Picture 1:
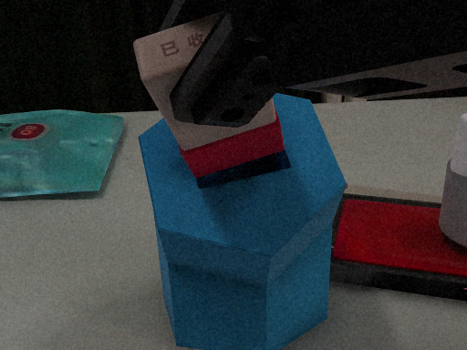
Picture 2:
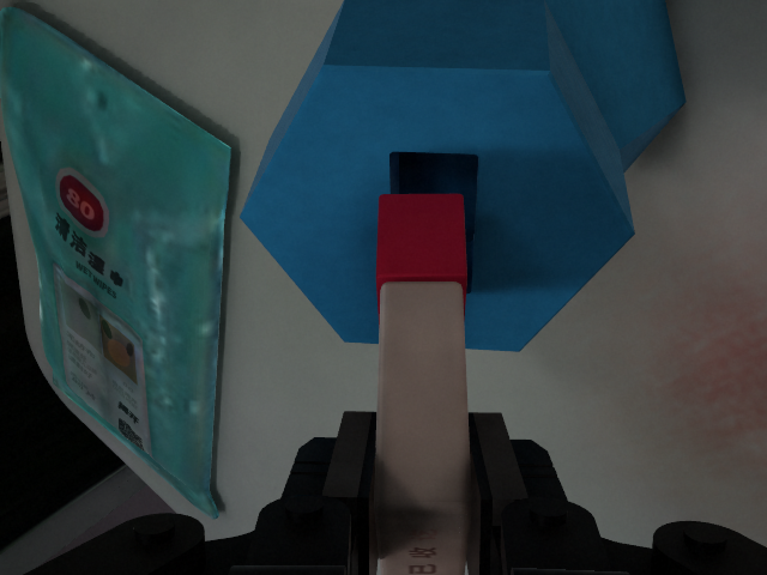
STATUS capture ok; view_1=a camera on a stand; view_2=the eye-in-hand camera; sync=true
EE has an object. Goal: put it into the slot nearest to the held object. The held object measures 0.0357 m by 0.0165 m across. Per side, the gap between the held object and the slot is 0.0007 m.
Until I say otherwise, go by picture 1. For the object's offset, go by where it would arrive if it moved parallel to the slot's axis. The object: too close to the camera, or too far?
Too far

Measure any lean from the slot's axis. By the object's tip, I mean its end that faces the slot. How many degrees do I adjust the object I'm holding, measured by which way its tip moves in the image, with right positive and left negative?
-9°

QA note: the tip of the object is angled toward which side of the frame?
Right

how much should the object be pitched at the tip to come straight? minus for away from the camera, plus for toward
+7°

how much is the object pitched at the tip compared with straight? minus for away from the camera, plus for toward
-7°

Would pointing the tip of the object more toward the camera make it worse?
No

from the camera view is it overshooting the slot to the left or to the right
to the left

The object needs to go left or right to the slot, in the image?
Right
